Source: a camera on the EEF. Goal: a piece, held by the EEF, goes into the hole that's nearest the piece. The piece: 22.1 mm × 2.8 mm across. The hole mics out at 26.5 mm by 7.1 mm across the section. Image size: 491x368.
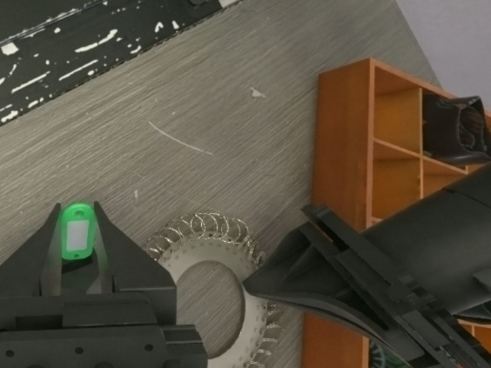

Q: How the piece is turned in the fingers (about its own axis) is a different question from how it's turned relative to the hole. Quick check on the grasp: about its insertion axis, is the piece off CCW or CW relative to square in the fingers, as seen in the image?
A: CCW

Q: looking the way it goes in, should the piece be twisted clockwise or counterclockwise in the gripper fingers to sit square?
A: clockwise

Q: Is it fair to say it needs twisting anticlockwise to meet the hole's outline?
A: Yes

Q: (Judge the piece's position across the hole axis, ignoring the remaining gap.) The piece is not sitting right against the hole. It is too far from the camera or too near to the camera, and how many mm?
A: Too near to the camera, by 3.0 mm.

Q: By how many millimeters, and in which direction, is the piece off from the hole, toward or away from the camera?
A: 3.0 mm toward the camera

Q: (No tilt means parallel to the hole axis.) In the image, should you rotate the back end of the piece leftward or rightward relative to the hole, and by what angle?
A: Leftward, 5.4°

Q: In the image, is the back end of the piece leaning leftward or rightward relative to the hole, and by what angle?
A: Rightward, 5.4°

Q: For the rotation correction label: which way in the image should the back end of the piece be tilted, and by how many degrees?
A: Left, 5.4°
